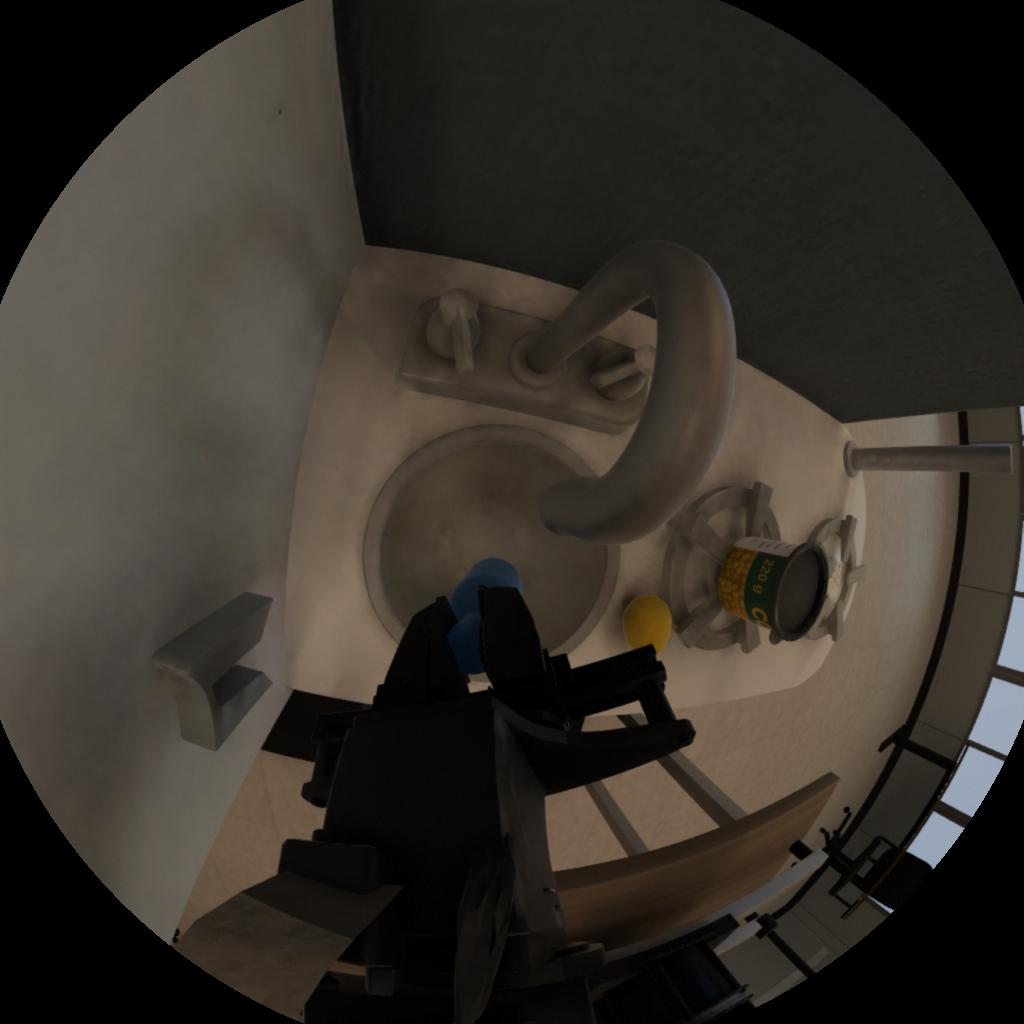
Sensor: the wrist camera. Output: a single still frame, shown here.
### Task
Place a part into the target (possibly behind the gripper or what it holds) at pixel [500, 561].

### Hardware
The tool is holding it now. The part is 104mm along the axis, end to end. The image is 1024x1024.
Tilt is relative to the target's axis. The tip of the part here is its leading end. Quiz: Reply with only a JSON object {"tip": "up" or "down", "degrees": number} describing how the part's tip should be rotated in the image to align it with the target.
{"tip": "up", "degrees": 4}
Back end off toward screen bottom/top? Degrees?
Toward screen top, 4°
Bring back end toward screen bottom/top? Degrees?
Toward screen bottom, 4°
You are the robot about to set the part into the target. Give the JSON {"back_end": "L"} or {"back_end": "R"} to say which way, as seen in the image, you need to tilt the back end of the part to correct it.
{"back_end": "R"}
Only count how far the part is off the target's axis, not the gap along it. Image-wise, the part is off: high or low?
Low
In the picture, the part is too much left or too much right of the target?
Too much left
